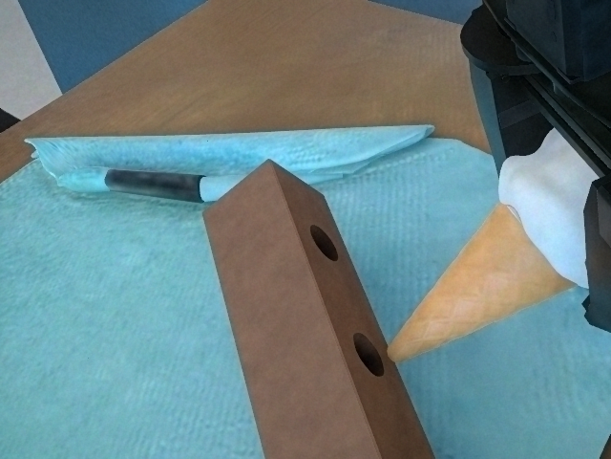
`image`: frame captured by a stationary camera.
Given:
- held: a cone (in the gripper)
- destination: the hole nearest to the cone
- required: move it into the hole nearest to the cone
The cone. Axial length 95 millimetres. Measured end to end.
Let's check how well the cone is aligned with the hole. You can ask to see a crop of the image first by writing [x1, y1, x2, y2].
[330, 240, 540, 450]
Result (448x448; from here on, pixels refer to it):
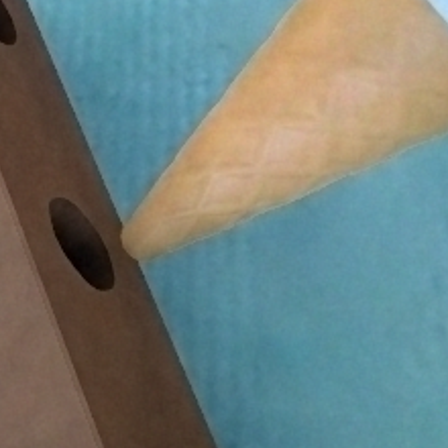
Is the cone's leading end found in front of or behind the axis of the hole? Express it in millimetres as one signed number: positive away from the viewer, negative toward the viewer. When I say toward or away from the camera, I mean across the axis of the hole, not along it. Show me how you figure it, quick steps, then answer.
Leading end at (127, 250), hole at (82, 243)
Gap along the axis ≈ 2.6 mm
Pushed straight in, it lands at (112, 259)
Its miss has a component of 17.6 px away from the viewer
Scale that way ≈ 2.7 px/mm
Offset = 17.6 / 2.7 = 6.5 mm
So: 6.5
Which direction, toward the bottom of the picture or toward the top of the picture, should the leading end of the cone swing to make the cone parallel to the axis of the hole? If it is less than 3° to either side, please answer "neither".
up
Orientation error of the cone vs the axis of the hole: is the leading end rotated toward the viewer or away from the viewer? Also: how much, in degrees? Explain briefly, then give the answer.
If it were straight, the cone would be seen about 70° from end-on
It's seen about 70° from end-on
Its rear end leans 70 - 70 = 0°
So: 0°
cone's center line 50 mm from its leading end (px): (424, 19)
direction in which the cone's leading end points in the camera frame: [-0.70, 0.64, 0.31]
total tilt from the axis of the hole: 6°
